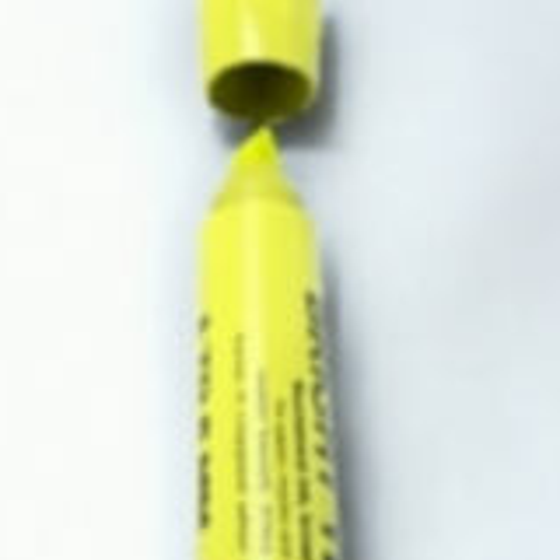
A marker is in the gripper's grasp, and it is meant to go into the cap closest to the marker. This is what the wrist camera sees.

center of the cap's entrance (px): (259, 92)
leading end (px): (256, 132)
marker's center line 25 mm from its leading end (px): (262, 290)
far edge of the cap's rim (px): (260, 121)
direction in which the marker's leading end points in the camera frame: [-0.05, -0.78, 0.62]
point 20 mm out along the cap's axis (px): (261, 213)
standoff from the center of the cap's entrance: 6.8 mm
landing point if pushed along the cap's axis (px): (256, 93)
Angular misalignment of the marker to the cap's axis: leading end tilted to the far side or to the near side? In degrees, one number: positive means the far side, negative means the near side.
0.8
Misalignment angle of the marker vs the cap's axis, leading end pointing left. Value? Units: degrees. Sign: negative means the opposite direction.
1.0
